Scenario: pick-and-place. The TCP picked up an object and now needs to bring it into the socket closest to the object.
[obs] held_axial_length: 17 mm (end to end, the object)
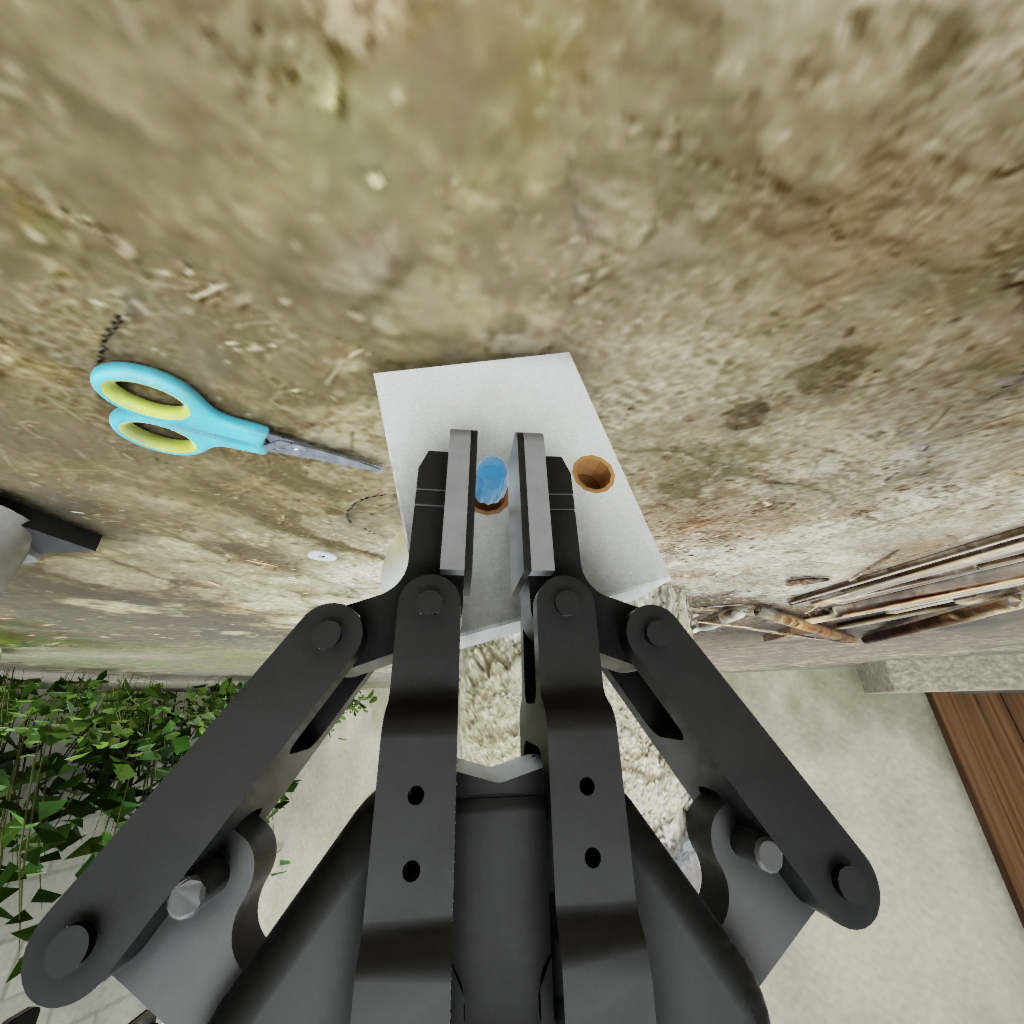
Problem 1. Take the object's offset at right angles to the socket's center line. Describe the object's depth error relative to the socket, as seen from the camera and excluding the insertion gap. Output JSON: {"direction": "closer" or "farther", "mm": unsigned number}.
{"direction": "farther", "mm": 1}
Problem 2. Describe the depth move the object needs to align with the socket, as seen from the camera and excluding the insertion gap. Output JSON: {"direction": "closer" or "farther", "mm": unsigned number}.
{"direction": "closer", "mm": 1}
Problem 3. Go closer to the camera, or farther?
Closer.
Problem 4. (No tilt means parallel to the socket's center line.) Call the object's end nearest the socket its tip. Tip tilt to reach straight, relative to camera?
10° toward the camera.
